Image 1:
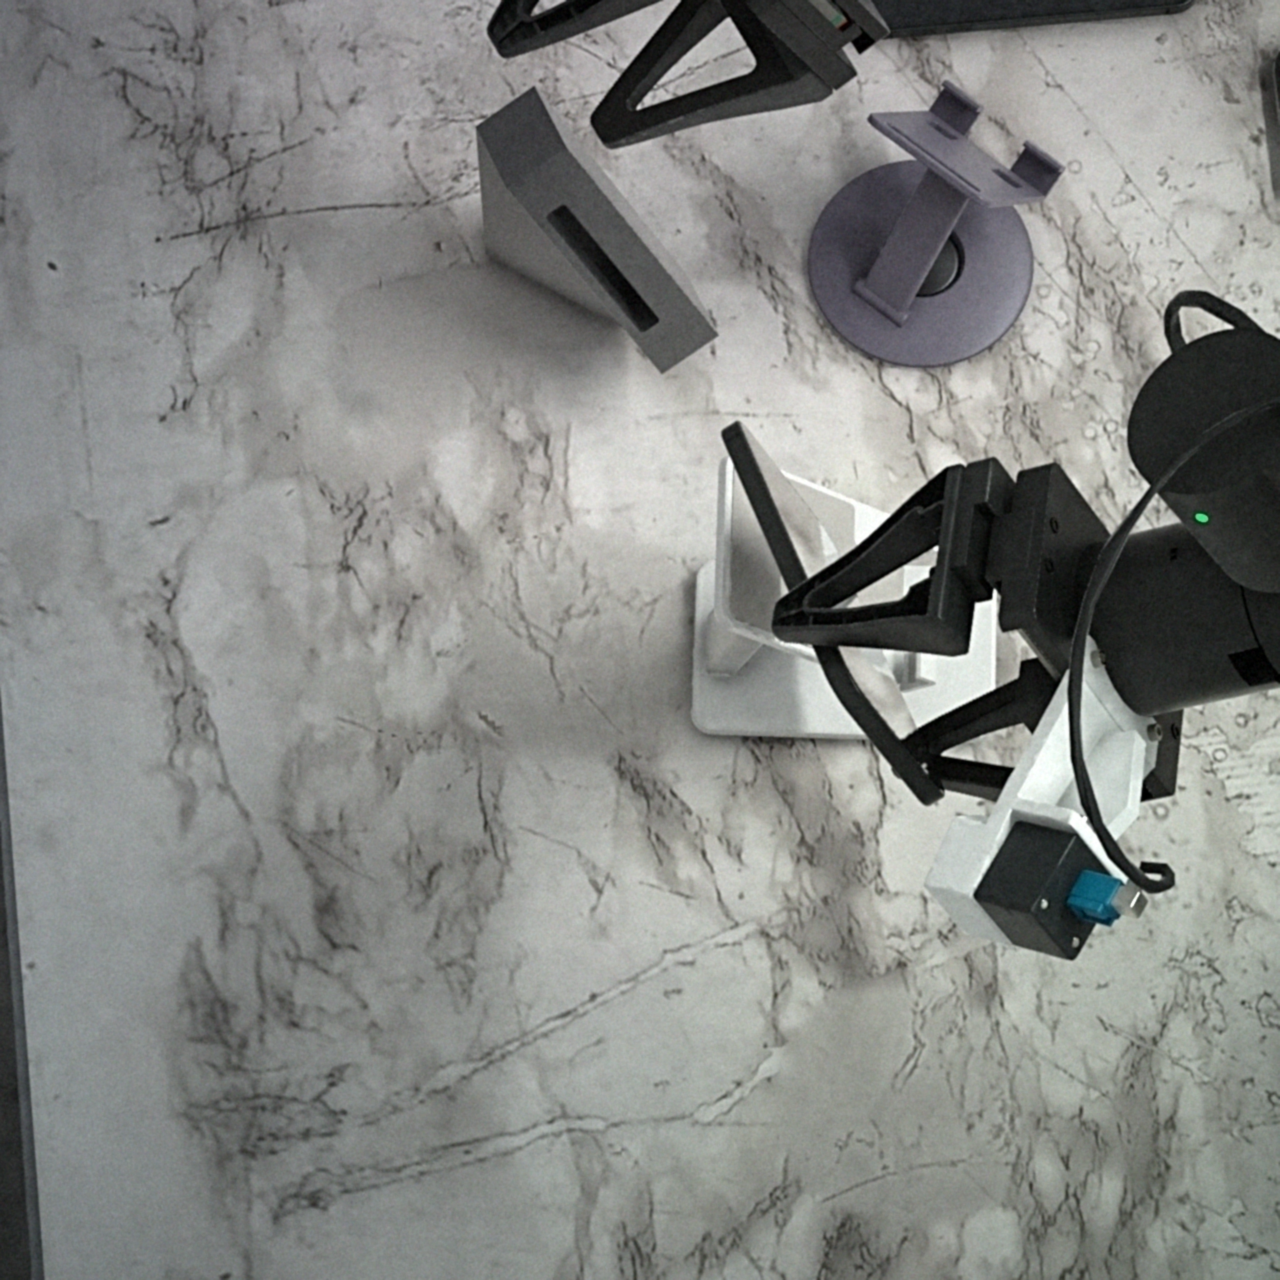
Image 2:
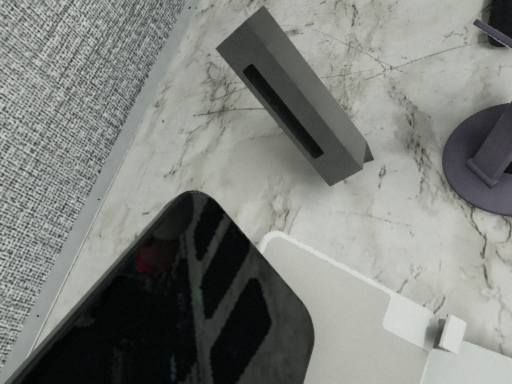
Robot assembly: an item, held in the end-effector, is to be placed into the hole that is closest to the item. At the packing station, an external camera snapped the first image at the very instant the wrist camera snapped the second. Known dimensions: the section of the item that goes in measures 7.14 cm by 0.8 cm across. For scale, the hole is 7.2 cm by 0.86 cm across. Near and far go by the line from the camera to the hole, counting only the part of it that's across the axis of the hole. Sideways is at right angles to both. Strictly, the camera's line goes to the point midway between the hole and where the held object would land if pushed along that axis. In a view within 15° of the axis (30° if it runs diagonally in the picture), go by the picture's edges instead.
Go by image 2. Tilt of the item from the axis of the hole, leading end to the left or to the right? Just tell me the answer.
right

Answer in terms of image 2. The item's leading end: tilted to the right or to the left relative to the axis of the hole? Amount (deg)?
right, 5°

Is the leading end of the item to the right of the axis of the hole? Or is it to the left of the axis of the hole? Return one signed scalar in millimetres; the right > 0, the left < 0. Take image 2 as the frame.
14.4

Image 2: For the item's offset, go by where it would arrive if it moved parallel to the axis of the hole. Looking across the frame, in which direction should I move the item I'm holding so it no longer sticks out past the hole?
To the left.

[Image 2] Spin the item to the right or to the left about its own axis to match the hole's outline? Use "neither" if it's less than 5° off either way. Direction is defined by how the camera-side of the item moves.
neither

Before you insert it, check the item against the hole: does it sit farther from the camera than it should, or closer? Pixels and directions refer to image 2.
Closer

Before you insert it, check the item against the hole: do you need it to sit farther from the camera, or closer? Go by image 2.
Farther

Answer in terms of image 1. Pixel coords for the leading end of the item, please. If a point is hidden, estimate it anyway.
(771,476)

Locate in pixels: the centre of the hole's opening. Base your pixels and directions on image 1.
(603,269)

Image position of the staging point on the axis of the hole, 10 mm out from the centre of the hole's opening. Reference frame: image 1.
(611,285)

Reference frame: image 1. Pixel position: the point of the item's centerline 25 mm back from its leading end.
(791,520)

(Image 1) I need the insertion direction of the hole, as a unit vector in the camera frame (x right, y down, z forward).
[-0.31, -0.64, 0.70]

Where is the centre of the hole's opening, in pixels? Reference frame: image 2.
(284,113)

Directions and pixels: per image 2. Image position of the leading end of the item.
(255,256)

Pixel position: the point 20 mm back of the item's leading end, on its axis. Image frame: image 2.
(234,297)

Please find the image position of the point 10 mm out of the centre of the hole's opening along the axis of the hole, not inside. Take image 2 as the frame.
(281,120)

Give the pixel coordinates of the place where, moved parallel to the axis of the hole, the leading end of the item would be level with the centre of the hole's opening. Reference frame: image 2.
(313,106)

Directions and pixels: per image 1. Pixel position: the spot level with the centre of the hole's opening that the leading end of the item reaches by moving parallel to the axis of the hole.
(652,252)
